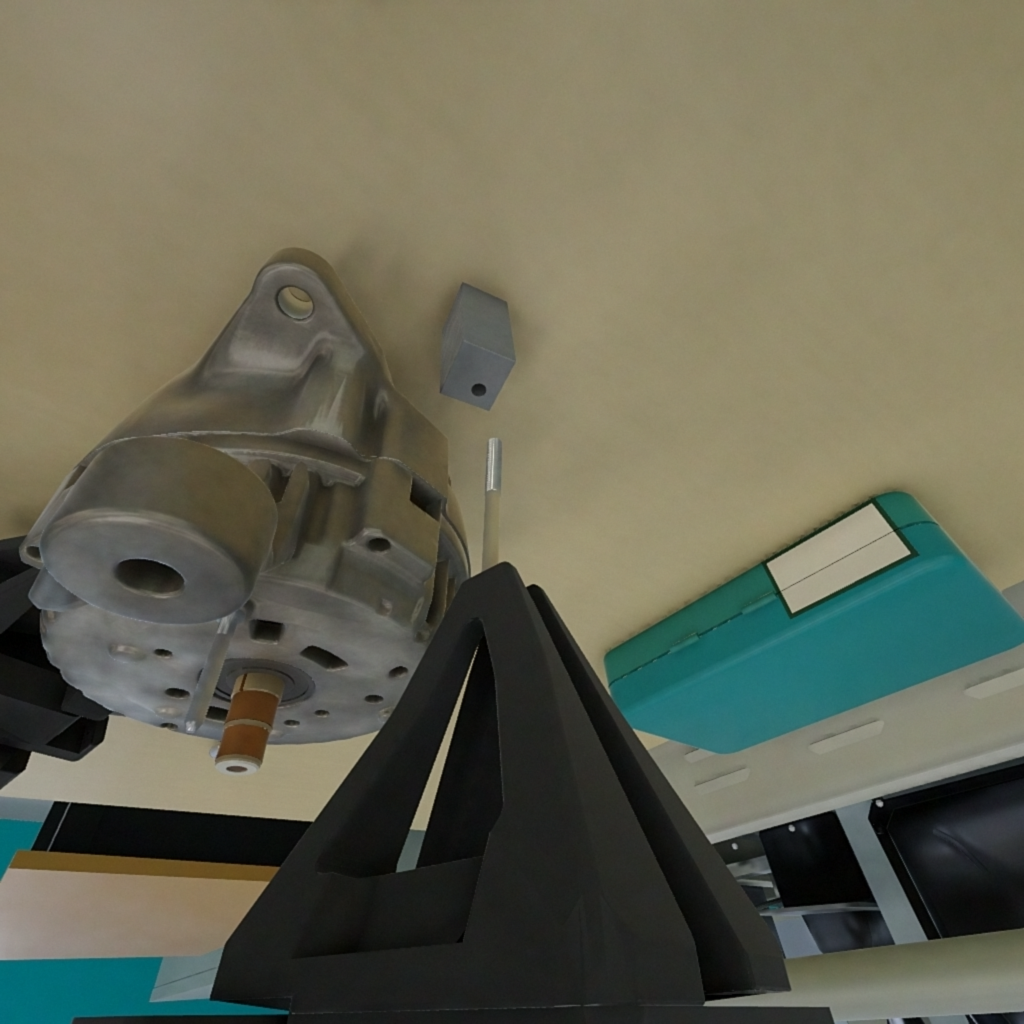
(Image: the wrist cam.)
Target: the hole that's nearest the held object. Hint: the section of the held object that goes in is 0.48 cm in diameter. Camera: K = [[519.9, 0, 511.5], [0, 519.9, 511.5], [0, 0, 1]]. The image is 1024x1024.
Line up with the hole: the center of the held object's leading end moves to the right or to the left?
Left
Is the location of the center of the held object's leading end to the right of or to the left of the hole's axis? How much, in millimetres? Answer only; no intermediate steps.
4.2 mm right
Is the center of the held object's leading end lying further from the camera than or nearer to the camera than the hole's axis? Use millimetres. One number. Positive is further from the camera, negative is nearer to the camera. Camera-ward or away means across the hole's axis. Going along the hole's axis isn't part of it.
0.9
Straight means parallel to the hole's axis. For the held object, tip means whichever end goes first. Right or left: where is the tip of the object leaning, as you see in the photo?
right
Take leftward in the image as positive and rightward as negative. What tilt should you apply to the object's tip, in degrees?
4°
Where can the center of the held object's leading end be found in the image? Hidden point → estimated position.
(494, 442)
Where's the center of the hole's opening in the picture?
(478, 390)
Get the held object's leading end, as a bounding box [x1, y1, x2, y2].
[487, 436, 502, 448]
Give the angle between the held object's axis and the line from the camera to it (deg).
38
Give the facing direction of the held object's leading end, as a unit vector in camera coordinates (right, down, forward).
[0.00, -0.72, 0.69]
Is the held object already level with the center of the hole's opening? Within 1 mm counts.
No
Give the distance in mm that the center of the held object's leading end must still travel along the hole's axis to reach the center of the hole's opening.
29.3 mm
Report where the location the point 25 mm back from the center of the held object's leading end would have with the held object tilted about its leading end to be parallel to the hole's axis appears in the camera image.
(499, 496)
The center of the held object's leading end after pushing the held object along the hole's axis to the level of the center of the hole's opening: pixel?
(490, 391)
